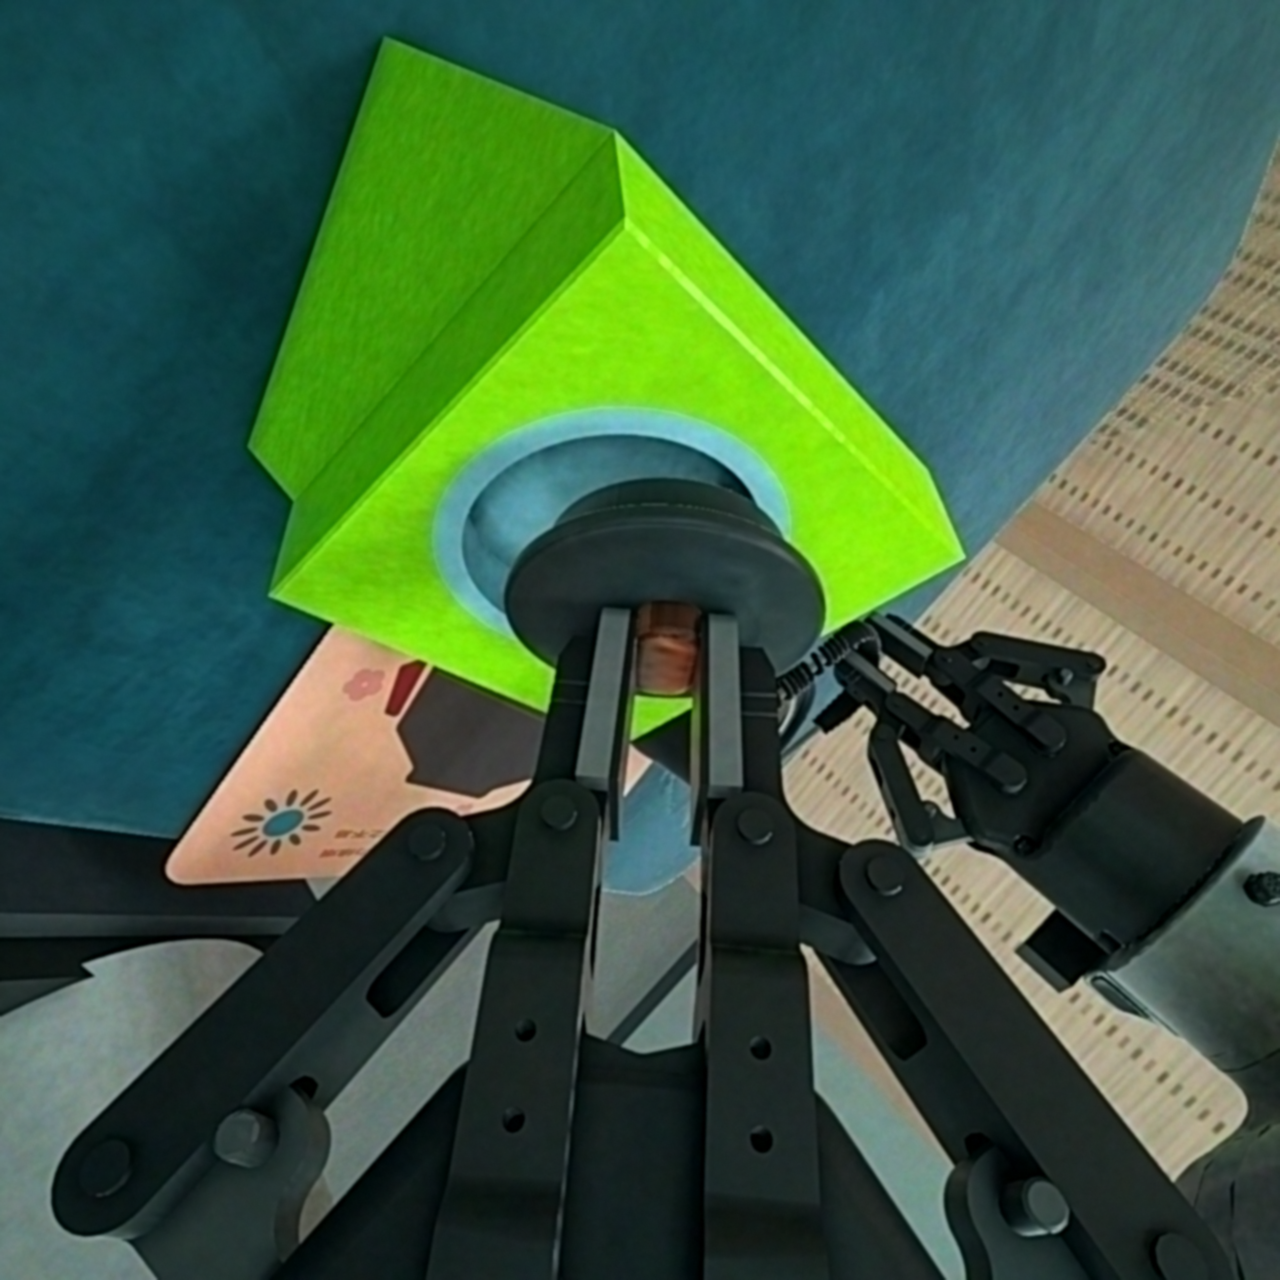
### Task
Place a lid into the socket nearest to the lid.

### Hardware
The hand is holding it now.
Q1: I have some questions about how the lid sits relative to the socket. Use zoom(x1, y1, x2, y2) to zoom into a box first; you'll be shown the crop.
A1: zoom(380, 200, 1030, 850)
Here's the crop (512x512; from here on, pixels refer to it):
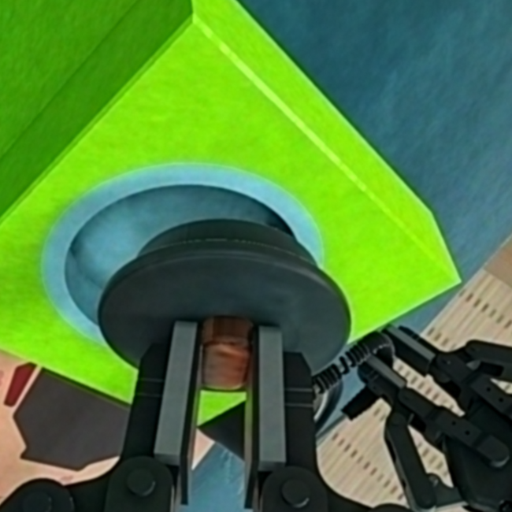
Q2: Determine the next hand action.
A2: Tilt the lid's back end 8° right and 4° towards the camera, pivoting on its leading end. Shift the lid 10.7 mm left and 2.0 mm away from the camera. Then guide it straight in.
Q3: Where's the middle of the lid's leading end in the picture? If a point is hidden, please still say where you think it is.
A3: (225, 283)
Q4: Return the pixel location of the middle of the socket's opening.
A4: (184, 278)
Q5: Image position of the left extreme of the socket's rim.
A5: (67, 290)
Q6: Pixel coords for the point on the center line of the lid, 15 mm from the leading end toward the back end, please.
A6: (222, 332)
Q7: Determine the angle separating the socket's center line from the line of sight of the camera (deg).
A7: 47
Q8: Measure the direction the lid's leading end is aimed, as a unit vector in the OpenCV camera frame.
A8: [0.06, -0.85, 0.53]
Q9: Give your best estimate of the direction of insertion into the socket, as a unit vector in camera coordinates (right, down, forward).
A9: [-0.07, -0.80, 0.59]
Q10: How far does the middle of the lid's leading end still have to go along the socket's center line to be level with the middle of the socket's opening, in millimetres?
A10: 5.0 mm
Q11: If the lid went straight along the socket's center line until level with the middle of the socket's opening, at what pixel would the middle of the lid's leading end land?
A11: (223, 269)
